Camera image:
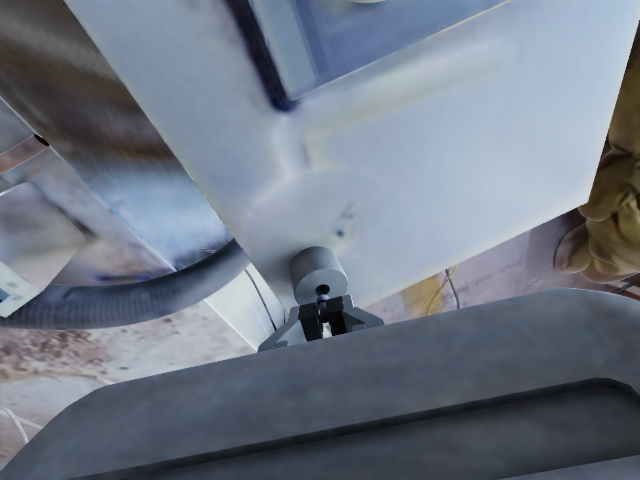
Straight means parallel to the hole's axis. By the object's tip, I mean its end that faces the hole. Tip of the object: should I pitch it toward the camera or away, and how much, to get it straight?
Toward, 9°

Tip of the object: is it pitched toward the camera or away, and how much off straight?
Away, 9°

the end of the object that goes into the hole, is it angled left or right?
right

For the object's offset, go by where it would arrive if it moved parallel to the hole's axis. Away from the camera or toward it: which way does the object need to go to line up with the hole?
toward

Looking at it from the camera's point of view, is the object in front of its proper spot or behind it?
behind

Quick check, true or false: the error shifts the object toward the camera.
False

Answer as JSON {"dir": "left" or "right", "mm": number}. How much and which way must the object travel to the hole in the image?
{"dir": "right", "mm": 1.5}

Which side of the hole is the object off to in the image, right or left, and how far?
Left, 1.5 mm

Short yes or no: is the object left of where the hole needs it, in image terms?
Yes
